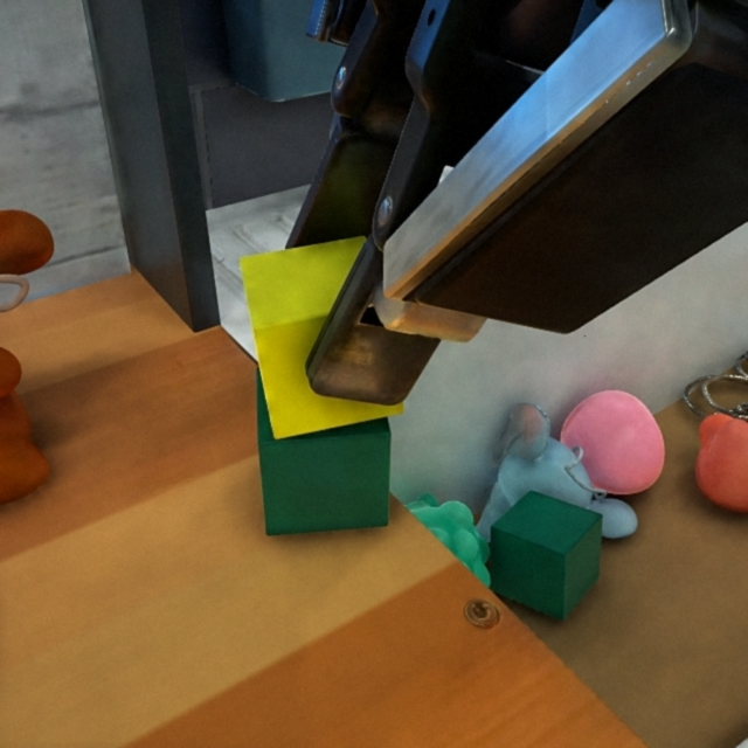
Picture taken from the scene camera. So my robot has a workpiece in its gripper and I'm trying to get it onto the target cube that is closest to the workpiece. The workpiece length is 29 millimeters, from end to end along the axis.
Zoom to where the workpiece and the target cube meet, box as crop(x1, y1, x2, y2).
crop(170, 210, 430, 470)
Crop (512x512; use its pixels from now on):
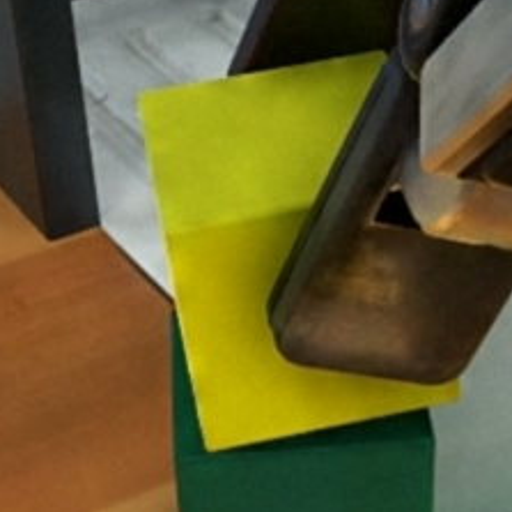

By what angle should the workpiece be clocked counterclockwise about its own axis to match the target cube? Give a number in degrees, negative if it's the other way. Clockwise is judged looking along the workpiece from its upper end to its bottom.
-6

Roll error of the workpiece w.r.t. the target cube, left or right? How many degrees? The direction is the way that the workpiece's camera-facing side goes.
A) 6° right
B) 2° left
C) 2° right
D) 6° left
A

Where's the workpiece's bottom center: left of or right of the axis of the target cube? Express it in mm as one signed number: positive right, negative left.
1.9

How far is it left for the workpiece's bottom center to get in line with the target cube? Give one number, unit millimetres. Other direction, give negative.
1.9

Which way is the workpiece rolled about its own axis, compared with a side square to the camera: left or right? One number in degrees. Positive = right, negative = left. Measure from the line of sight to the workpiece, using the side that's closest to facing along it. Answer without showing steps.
6

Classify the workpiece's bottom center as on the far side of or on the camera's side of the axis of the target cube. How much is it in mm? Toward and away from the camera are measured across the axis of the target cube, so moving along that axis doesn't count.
1.1 mm to the far side

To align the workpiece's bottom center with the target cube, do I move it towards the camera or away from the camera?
towards

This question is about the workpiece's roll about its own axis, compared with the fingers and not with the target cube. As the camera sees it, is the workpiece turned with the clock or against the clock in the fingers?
against

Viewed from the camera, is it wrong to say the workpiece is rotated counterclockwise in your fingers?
No

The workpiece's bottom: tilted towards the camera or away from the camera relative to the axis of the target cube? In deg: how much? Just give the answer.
1° away

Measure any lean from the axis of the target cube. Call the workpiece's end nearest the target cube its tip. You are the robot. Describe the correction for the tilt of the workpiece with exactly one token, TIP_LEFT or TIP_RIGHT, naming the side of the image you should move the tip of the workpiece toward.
TIP_LEFT

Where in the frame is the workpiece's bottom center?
[311, 350]

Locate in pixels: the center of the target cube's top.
[296, 369]

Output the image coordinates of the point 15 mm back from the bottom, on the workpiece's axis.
[297, 244]

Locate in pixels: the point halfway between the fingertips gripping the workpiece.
[314, 234]

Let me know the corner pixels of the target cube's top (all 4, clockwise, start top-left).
[168, 305], [405, 290], [438, 440], [171, 459]

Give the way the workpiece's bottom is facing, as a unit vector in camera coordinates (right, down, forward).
[0.07, 0.79, 0.60]

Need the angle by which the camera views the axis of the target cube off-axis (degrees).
53

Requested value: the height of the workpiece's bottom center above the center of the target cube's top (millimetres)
1.9

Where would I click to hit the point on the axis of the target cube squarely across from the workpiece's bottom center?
[295, 356]

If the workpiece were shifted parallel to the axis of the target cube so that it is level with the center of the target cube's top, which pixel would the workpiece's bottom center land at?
[312, 363]

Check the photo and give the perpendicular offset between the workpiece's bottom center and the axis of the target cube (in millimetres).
2.2
